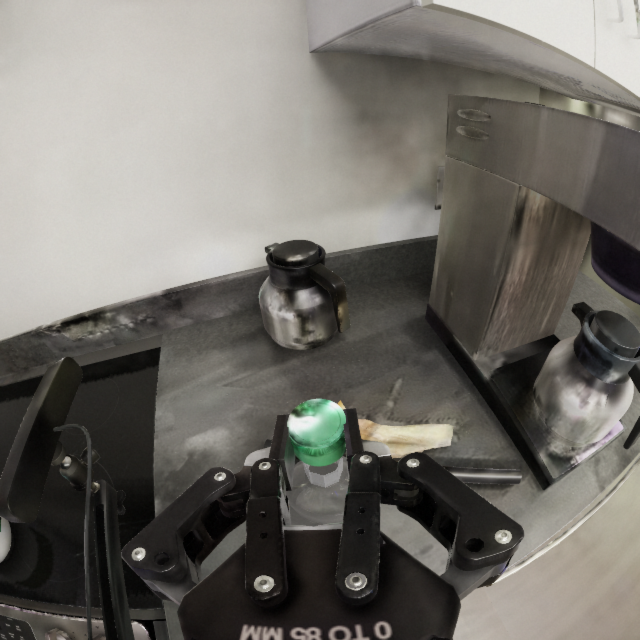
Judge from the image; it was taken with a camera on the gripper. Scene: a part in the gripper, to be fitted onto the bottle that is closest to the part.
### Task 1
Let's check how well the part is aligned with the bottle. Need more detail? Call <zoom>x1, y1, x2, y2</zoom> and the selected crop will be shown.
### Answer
<zoom>260, 420, 380, 540</zoom>
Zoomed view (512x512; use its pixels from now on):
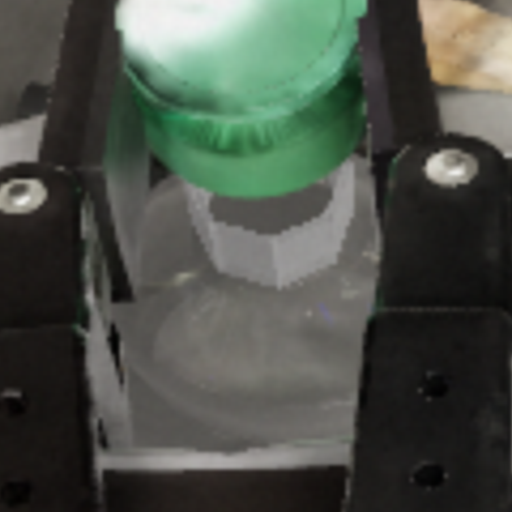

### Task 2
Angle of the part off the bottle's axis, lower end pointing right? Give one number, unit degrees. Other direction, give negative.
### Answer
3.0

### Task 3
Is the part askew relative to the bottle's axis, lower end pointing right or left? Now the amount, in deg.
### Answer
right, 3.0°
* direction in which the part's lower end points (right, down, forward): [0.11, 0.79, 0.60]

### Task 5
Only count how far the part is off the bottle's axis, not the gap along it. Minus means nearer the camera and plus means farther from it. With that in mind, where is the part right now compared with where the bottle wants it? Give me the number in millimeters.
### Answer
-6.0 mm

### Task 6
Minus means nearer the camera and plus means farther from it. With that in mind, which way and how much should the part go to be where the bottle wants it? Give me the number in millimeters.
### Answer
+6.0 mm
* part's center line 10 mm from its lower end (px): (247, 51)
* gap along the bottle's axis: 32.8 mm
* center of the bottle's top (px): (267, 170)
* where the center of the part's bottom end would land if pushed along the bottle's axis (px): (270, 205)
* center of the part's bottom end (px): (257, 94)
